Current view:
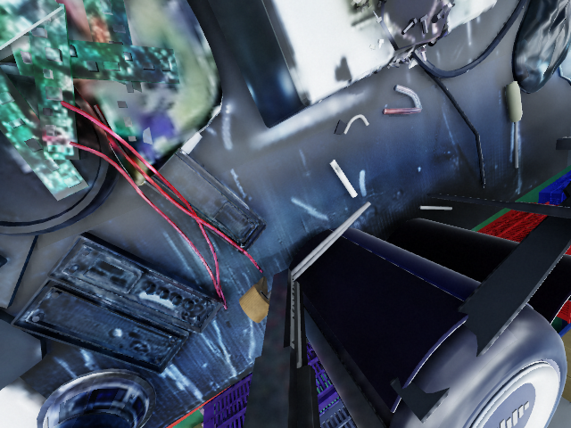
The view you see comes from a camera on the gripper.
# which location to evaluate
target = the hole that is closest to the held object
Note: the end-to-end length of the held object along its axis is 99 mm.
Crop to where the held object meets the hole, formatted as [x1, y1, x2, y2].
[210, 230, 310, 330]
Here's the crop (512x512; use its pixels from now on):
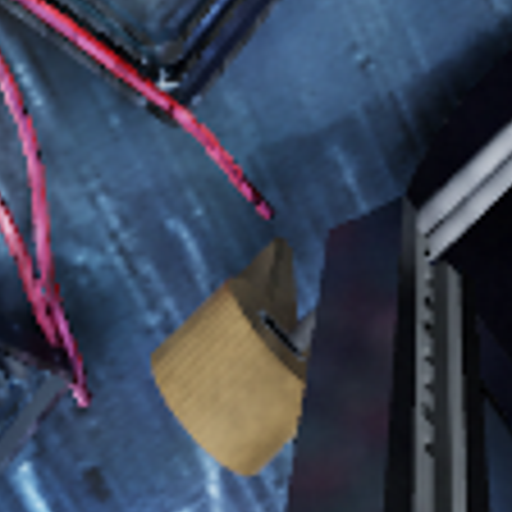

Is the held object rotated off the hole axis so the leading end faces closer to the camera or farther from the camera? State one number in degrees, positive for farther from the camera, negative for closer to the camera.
4

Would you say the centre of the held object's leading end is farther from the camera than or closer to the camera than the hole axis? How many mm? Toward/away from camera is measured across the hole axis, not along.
Can't tell exactly from this view: probably between 12.0 mm closer and 0.0 mm. A closer look or another angle would help.

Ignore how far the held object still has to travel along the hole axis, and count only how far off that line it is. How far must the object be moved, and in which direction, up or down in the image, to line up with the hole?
3.5 mm up

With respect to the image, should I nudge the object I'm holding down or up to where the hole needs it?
up

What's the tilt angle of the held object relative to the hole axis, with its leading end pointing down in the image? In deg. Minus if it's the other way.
-1
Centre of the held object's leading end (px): (303, 350)
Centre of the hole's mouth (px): (281, 335)
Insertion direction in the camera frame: [-0.72, 0.68, -0.10]
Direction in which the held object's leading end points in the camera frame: [-0.73, 0.69, -0.02]
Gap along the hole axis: 1.4 mm
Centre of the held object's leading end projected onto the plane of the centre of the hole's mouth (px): (295, 357)
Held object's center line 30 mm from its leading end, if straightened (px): (458, 196)
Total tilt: 5°
